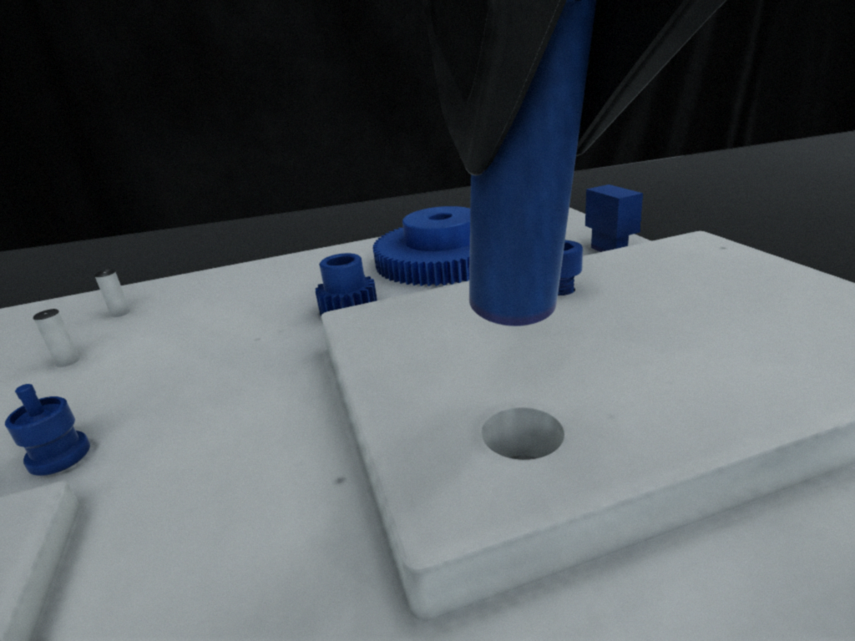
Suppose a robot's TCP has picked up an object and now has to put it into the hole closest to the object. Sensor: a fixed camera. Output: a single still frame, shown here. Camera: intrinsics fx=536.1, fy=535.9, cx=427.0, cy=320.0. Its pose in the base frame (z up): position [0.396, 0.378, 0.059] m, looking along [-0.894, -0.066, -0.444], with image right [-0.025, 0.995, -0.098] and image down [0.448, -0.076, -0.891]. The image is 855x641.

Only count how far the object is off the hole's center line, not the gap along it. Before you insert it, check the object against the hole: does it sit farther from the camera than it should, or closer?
Farther

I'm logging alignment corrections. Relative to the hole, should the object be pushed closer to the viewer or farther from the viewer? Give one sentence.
It should be pushed closer to the viewer.

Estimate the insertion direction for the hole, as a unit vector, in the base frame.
[0.00, 0.00, -1.00]

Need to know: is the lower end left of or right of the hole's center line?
Left

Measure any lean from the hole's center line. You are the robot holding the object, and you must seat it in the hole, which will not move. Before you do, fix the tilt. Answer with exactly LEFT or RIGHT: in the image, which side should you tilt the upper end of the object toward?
LEFT

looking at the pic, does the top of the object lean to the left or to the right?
right

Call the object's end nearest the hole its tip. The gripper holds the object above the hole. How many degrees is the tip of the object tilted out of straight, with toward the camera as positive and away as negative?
-9°

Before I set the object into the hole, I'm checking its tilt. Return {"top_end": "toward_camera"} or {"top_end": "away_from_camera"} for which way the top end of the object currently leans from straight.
{"top_end": "toward_camera"}

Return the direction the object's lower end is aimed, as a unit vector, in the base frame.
[-0.17, -0.07, -0.98]

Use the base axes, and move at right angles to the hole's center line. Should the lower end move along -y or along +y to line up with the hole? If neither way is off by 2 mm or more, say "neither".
neither

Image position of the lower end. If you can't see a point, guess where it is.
[512, 302]

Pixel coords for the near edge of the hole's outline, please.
[523, 459]

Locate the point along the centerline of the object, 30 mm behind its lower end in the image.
[523, 142]

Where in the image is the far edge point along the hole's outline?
[521, 407]

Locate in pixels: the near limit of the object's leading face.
[512, 328]

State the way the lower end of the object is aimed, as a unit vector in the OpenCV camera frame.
[0.03, 0.81, 0.59]

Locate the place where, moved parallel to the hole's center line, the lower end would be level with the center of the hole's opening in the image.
[516, 426]
